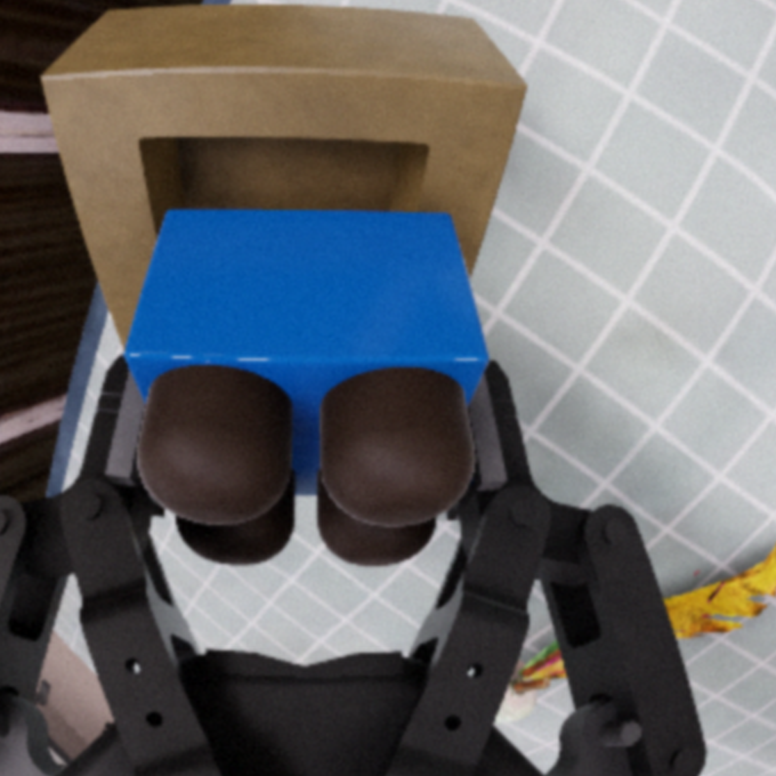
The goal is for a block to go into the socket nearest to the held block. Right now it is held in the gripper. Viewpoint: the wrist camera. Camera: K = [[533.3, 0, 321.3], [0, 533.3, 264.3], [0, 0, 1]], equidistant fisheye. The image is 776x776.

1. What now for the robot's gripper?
Shift the block 6.6 mm to the left and 11.1 mm toward the viewer. Then push it straight in.
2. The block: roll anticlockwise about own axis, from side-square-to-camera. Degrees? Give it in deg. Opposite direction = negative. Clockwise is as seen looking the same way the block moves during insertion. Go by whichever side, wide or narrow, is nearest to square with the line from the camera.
0
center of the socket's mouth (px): x=282, y=248
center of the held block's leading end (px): x=307, y=306
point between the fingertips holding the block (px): x=307, y=363
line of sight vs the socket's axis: 42°
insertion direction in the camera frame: [-0.02, -0.69, 0.72]
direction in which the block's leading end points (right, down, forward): [-0.01, -0.70, 0.71]
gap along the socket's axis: 8.9 mm
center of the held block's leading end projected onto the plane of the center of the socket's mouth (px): x=307, y=280
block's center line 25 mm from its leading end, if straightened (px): x=307, y=391
